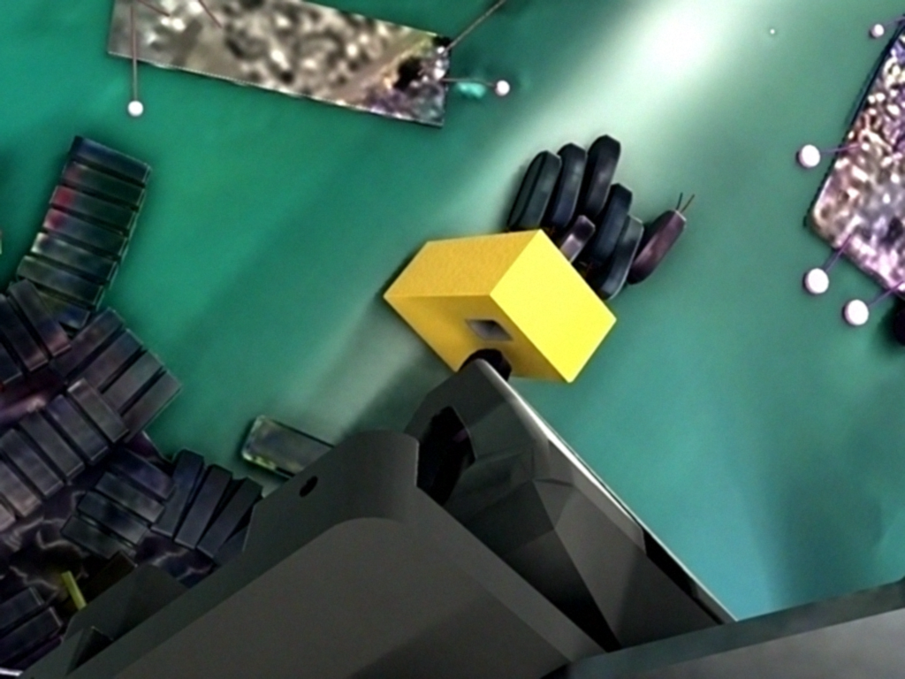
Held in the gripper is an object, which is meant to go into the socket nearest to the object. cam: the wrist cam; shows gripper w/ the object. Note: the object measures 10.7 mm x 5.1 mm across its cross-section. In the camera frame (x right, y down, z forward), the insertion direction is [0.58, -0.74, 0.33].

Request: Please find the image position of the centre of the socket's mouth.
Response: [488, 329]
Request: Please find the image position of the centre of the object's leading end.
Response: [497, 353]
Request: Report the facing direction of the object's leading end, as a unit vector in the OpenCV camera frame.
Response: [0.53, -0.77, 0.37]
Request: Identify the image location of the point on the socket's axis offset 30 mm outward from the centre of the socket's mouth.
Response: [397, 448]
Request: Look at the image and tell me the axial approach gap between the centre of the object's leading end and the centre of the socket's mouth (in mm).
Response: 1 mm
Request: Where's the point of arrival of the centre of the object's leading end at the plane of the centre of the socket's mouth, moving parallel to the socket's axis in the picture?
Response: [500, 349]
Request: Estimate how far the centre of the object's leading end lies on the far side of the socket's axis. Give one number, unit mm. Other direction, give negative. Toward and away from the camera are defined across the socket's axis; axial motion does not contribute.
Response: 5
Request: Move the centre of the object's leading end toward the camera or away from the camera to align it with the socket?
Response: toward
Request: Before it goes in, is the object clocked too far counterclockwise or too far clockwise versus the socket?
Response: clockwise
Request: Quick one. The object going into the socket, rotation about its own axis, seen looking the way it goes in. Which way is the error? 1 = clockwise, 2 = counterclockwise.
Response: 1
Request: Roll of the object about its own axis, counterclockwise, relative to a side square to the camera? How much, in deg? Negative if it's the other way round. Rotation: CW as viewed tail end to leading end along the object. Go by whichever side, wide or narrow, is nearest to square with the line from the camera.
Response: -36
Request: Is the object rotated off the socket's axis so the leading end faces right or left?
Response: left
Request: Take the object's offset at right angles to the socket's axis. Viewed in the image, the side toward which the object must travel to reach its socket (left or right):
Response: Left
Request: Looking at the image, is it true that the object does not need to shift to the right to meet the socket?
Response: Yes
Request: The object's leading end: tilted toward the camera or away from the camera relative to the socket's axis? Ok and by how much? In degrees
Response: away, 2 degrees
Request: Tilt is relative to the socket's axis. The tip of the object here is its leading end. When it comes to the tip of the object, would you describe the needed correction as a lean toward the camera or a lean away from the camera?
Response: Toward
